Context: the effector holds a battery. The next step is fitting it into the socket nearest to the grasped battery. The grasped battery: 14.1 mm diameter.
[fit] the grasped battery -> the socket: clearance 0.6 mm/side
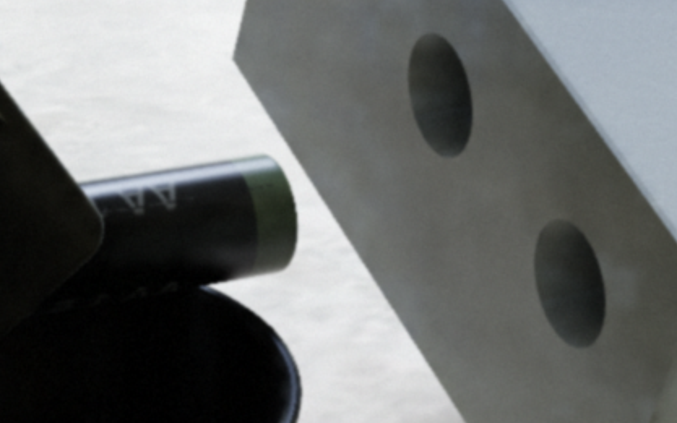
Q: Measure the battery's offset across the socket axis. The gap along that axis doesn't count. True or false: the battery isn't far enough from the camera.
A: True

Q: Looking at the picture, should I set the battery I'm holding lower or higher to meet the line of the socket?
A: higher

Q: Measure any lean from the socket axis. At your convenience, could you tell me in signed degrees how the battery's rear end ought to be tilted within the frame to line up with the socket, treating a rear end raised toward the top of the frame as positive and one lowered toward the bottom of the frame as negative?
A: -2.3°

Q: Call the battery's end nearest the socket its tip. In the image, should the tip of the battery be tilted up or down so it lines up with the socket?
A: up
